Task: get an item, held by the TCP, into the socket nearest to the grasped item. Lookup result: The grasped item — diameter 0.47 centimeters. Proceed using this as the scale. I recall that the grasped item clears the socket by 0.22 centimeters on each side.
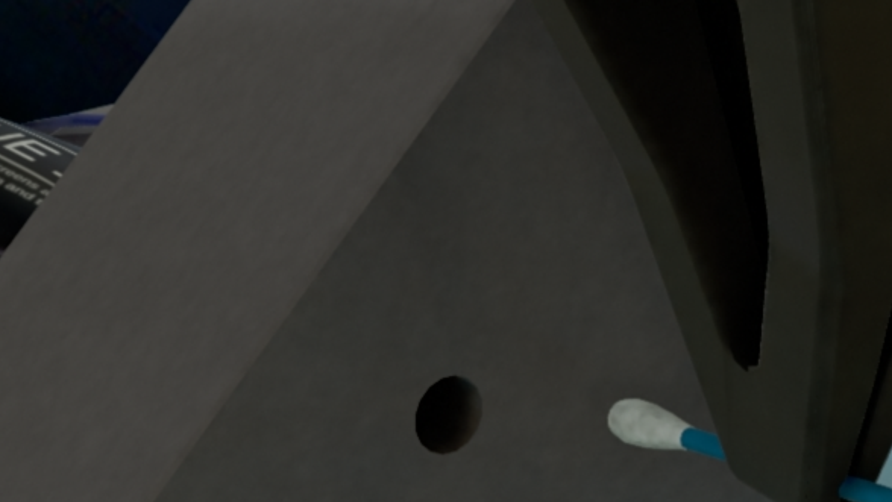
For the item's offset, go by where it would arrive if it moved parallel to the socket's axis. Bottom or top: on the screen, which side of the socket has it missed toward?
top

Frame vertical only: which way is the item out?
Toward the top

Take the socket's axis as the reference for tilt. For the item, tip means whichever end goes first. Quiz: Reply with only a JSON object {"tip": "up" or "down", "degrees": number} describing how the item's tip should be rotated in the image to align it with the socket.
{"tip": "up", "degrees": 3}

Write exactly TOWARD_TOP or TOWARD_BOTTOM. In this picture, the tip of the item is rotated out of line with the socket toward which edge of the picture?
TOWARD_BOTTOM

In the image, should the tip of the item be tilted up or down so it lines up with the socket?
up

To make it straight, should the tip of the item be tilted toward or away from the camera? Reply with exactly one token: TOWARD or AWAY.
TOWARD

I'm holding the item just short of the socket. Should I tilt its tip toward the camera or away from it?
Toward the camera.
